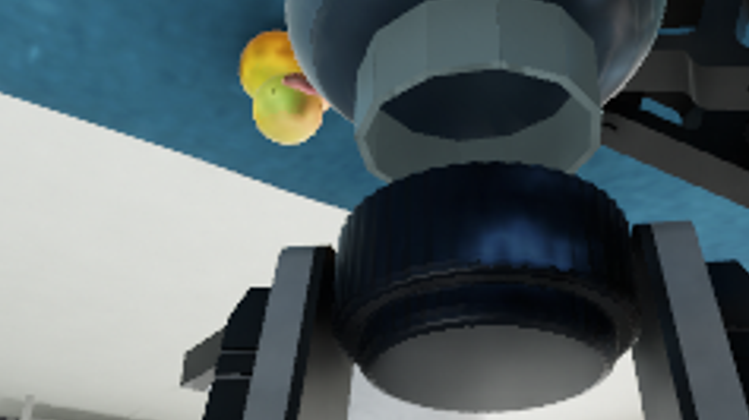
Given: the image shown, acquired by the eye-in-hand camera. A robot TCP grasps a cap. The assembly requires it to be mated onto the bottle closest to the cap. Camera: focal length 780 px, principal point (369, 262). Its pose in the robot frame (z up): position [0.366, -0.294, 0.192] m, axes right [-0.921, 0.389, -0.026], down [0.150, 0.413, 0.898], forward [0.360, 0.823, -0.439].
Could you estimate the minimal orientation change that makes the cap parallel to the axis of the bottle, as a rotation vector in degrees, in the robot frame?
[-4, 1, 0]
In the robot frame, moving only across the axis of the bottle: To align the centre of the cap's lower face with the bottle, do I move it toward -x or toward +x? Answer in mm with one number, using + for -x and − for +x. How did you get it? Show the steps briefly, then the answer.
Move to the right ≈ 0.1 mm, along [-0.97, 0.25, 0.00]
Move further from the camera ≈ -6.4 mm, along [0.25, 0.97, 0.00]
x: 0.1 × -0.97 + -6.4 × 0.25 = -1.7 mm
Final answer: 1.7
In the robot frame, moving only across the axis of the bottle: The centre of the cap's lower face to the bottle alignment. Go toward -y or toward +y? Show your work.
Move to the right ≈ 0.1 mm, along [-0.97, 0.25, 0.00]
Move further from the camera ≈ -6.4 mm, along [0.25, 0.97, 0.00]
y: 0.1 × 0.25 + -6.4 × 0.97 = -6.2 mm
Final answer: -y
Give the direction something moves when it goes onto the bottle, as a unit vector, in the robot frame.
[0.00, 0.00, -1.00]
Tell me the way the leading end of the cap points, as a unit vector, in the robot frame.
[0.01, 0.07, -1.00]
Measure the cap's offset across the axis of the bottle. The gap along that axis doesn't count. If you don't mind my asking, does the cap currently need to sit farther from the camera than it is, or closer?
closer
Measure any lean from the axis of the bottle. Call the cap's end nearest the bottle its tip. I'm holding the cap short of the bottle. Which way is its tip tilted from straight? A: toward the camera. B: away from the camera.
B
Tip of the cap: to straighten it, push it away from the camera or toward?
Toward
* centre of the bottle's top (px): (476, 143)
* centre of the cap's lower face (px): (480, 245)
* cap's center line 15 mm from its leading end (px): (483, 339)
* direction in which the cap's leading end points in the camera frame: [0.04, -0.87, 0.50]
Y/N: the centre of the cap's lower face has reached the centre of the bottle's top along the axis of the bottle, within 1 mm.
no
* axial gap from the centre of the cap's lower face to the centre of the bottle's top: 13.4 mm
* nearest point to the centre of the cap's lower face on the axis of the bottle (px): (479, 224)
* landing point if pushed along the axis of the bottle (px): (476, 167)
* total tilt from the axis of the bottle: 4 degrees
